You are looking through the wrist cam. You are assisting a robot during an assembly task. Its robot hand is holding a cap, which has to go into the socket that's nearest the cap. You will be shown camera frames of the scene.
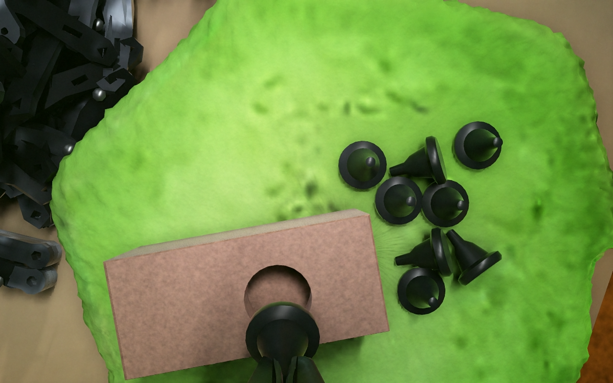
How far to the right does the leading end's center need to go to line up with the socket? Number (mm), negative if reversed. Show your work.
Leading end at (282, 331), socket at (278, 298)
Gap along the axis ≈ 22.2 mm
Pushed straight in, it lands at (284, 305)
Its miss has a component of 6.3 px to the right
Scale that way ≈ 3.79 px/mm
Offset = 6.3 / 3.79 = 1.7 mm
So: -1.7
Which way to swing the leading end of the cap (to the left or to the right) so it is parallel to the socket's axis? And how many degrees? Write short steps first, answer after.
Leading end at (282, 331)
10 mm back along its center line: (282, 360)
If it were straight, that would be at (282, 347)
The difference has a component of 0.1 px to the right
At about 5.1 px/mm, that's 0.1 / 5.1 = 0.0 mm
Its rear end leans asin(0.0 / 10) = 0° that way
So: 0°
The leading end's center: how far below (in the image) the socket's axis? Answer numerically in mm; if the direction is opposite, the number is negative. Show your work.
Leading end at (282, 331), socket at (278, 298)
Gap along the axis ≈ 22.2 mm
Pushed straight in, it lands at (284, 305)
Its miss has a component of 6.6 px toward the bottom of the picture
Scale that way ≈ 3.77 px/mm
Offset = 6.6 / 3.77 = 1.8 mm
So: 1.8
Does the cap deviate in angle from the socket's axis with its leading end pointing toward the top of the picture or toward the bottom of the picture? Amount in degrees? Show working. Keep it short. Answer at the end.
Leading end at (282, 331)
10 mm back along its center line: (282, 360)
If it were straight, that would be at (282, 347)
The difference has a component of 12.7 px toward the bottom of the picture
At about 5.06 px/mm, that's 12.7 / 5.06 = 2.5 mm
Its rear end leans asin(2.5 / 10) = 14° that way, so its leading end points toward the top of the picture
So: up, 14°
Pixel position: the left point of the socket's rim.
(243, 299)
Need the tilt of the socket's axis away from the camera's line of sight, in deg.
14°
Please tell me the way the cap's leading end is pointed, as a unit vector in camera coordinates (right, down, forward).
[-0.03, -0.27, 0.96]
